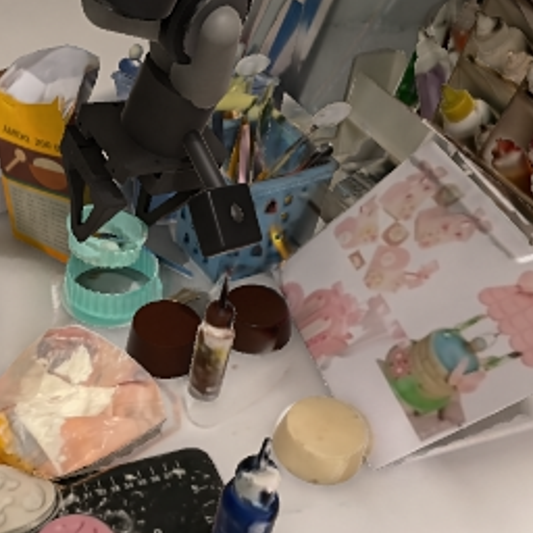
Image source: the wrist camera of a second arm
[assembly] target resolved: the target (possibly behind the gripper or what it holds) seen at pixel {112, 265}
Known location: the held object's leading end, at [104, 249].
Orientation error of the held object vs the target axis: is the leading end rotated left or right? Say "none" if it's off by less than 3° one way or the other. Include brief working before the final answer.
Leading end at [104, 249]
20 mm back along its center line: [107, 228]
If it were straight, that would be at [104, 229]
The difference has a component of 3.2 px right
At about 1.19 px/mm, that's 3.2 / 1.19 = 2.7 mm
Its rear end leans asin(2.7 / 20) = 8° that way, so its leading end points left
=> Left
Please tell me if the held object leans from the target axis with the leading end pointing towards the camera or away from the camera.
Towards
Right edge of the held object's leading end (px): [139, 253]
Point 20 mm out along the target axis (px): [112, 245]
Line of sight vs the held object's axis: 62°
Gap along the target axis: 9.3 mm
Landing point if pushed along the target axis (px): [104, 257]
